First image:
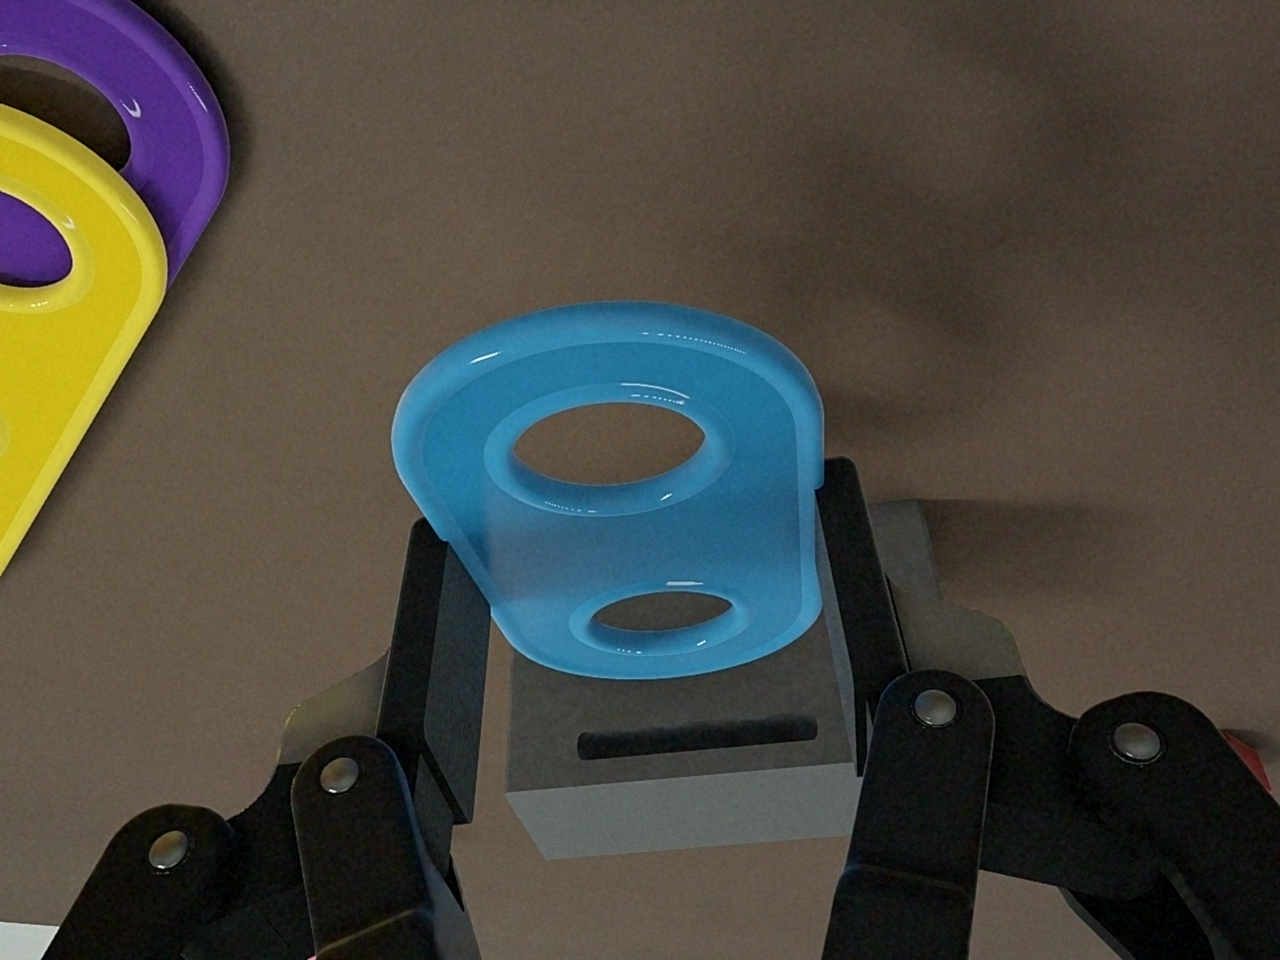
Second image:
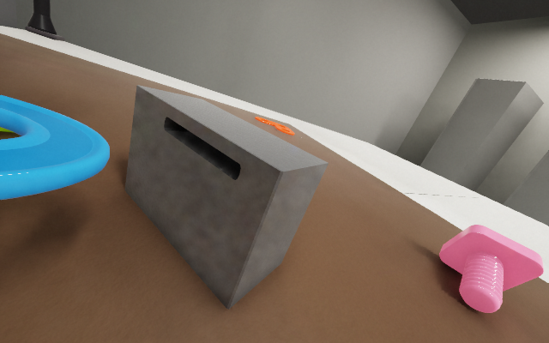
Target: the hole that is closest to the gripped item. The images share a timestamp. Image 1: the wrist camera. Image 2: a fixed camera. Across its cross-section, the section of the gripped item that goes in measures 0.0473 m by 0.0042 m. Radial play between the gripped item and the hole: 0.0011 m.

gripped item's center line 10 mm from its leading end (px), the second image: (52, 136)
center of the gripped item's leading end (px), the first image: (680, 667)
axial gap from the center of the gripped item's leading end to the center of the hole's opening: 30.0 mm
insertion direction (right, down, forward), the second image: [0.55, -0.10, 0.83]
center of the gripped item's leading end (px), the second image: (103, 142)
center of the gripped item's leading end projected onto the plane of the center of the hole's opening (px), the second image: (196, 143)
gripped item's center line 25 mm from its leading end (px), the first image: (663, 614)
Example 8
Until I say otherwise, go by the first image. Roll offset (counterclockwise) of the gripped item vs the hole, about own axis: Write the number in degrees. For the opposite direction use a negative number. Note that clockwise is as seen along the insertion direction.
+1
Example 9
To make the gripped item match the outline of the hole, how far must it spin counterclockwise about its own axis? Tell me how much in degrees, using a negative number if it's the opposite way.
-1
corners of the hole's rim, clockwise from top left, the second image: (165, 115), (242, 165), (237, 181), (163, 129)
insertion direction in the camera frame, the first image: [0.15, 0.61, 0.78]
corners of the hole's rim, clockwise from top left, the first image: (576, 732), (815, 710), (819, 739), (576, 761)
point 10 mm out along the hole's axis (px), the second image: (172, 144)
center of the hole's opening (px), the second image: (196, 144)
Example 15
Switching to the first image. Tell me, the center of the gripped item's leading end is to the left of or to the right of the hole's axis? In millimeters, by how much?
0.4 mm right
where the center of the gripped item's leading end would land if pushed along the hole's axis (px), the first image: (698, 737)
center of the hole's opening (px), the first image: (696, 736)
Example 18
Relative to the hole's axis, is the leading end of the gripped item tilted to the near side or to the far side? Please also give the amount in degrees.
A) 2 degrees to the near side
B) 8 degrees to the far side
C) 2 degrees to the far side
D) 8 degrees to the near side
B
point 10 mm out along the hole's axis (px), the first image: (690, 714)
